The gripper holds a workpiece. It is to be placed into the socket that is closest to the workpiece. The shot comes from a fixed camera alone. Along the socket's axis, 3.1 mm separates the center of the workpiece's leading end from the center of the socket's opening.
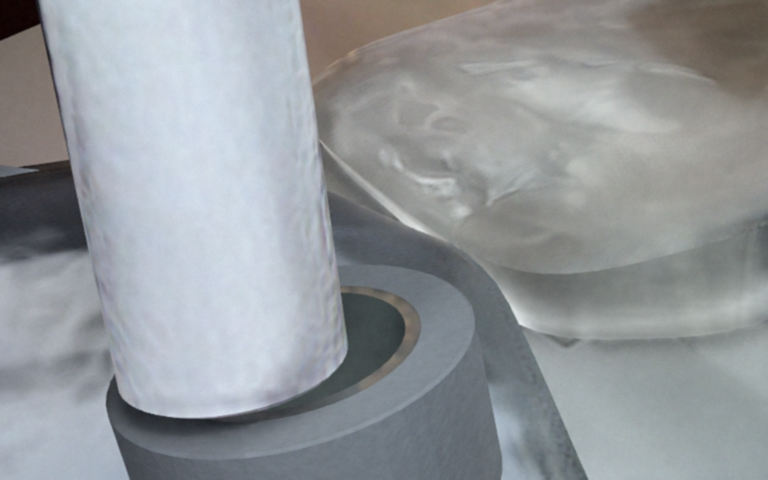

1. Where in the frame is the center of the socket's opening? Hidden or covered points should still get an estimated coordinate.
(289, 347)
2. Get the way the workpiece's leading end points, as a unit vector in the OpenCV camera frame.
[0.12, 0.94, 0.33]
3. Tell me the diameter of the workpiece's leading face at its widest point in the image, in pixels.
232
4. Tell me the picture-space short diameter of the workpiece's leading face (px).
94
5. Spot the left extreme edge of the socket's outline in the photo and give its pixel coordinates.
(173, 380)
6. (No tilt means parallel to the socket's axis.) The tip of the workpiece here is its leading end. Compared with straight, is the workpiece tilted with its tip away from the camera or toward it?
It's tilted with its tip toward the camera.
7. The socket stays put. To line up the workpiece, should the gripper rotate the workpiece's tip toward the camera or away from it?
Rotate the tip 3° away from the camera.
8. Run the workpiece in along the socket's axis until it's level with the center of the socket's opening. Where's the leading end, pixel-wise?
(237, 377)
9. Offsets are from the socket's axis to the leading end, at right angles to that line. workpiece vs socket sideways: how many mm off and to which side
13.4 mm, left
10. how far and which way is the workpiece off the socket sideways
13.4 mm left
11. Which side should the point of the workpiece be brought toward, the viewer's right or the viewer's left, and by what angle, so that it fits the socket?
The viewer's right, 5°
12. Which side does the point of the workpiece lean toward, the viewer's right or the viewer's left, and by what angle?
The viewer's left, 5°
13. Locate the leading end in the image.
(234, 366)
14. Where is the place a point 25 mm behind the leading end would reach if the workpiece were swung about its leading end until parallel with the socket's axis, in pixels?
(206, 268)
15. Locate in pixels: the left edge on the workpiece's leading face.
(117, 389)
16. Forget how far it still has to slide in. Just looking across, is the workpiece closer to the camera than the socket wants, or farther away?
closer
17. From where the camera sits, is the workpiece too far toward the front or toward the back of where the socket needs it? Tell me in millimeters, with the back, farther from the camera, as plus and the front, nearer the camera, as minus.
-7.6 mm
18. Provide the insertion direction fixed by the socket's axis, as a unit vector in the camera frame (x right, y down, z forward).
[0.20, 0.90, 0.39]
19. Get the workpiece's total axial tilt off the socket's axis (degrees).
6
